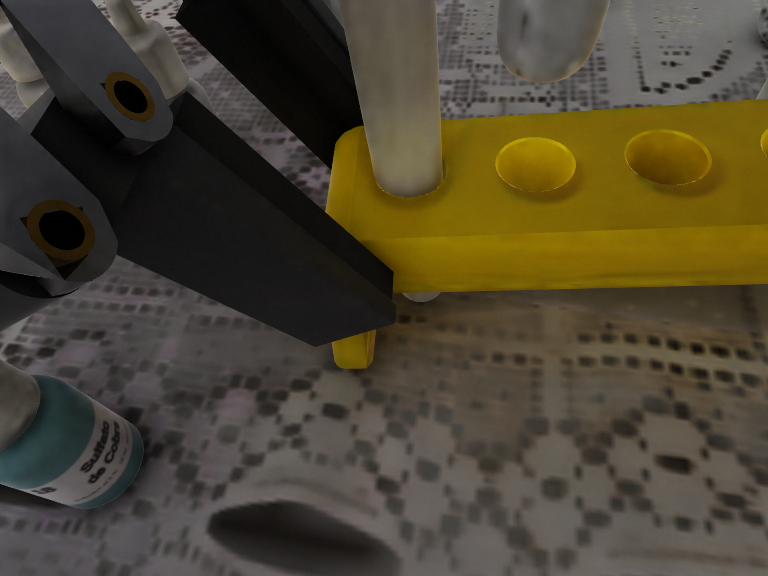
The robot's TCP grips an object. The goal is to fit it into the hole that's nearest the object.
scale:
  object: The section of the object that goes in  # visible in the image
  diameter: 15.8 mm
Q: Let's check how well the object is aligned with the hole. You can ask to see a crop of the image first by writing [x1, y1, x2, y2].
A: [310, 0, 710, 400]
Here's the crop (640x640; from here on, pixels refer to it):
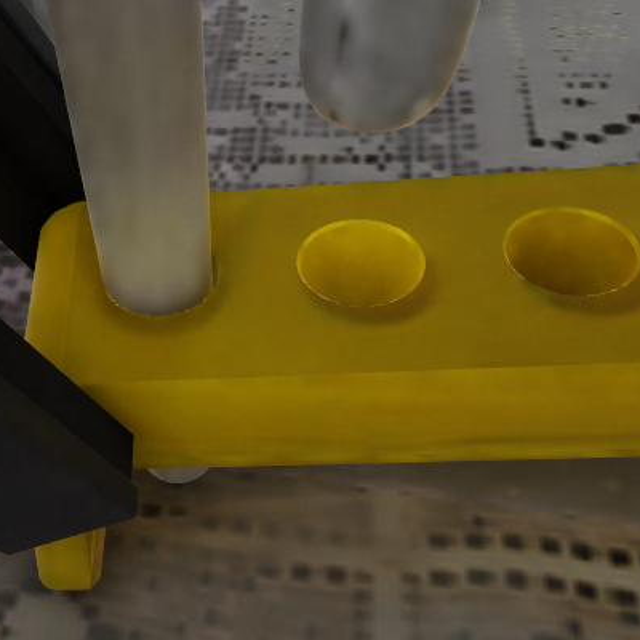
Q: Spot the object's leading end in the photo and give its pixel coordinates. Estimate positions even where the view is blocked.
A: (367, 102)
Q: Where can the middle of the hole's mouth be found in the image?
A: (360, 261)
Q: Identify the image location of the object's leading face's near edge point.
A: (361, 142)
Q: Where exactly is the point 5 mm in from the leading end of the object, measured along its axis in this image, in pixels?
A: (377, 57)
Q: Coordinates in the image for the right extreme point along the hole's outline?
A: (421, 266)
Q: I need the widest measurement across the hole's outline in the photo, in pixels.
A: 121 px
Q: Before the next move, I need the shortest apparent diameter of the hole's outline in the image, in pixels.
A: 82 px
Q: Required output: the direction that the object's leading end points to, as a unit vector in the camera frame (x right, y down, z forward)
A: [0.07, 0.54, 0.84]
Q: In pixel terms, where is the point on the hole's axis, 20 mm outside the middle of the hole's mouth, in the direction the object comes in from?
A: (381, 131)
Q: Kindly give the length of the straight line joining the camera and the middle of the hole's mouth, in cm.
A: 11.9 cm
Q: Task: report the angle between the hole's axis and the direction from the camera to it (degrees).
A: 47 degrees
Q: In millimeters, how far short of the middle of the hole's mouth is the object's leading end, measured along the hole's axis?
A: 28 mm
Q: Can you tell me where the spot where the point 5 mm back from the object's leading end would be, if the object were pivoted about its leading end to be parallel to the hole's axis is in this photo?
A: (374, 57)
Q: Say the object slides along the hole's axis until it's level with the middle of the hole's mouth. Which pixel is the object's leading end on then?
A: (340, 292)
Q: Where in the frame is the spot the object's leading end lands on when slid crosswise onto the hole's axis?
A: (392, 69)
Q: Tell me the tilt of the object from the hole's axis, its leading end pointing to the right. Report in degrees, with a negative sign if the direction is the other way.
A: -3
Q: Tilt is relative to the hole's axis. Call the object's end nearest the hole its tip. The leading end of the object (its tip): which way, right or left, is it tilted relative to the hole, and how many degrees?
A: Left, 3°
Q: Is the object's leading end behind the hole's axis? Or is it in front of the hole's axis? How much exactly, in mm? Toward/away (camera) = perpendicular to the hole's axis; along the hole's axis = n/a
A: in front, 6 mm
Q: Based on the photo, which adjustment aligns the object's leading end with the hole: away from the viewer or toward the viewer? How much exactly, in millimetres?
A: away, 6 mm
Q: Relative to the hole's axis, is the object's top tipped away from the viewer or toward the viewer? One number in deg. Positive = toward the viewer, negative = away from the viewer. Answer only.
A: 0
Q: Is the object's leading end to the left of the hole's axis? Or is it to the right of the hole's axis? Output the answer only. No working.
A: left
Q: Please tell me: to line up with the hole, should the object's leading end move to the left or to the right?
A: right
